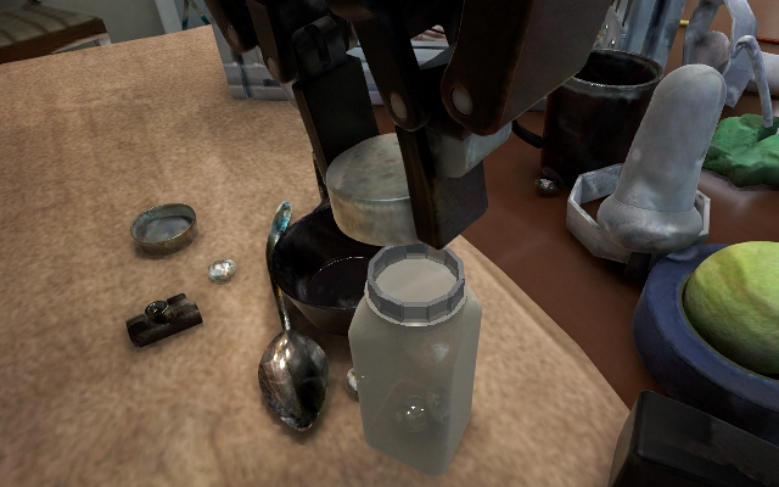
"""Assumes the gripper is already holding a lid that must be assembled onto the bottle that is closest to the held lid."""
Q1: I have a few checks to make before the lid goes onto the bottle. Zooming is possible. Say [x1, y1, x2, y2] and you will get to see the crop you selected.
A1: [270, 120, 530, 380]
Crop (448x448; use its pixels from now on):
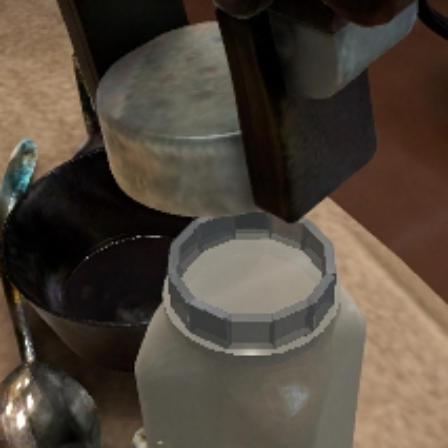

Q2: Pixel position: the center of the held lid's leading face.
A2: (224, 149)

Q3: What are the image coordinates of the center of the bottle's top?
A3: (251, 258)

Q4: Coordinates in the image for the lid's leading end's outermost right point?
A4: (340, 138)

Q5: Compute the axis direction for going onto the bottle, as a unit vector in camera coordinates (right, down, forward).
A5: [0.04, 0.76, 0.65]

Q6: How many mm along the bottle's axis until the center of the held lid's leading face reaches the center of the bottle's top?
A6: 32.7 mm

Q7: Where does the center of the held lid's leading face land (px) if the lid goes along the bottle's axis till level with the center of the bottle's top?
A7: (229, 279)

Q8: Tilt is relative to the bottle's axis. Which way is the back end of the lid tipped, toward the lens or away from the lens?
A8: Away from the lens

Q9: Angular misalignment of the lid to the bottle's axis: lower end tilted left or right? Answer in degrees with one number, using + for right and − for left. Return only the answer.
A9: 5.0

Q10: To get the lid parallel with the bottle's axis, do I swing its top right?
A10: Yes

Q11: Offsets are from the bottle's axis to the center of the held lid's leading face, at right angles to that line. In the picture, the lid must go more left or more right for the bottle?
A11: More right

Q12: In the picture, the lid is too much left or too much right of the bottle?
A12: Too much left

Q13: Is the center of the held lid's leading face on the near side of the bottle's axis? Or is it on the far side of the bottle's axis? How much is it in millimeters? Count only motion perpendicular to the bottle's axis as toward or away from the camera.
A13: 6.0 mm to the near side

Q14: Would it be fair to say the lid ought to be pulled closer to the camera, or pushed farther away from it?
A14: pushed
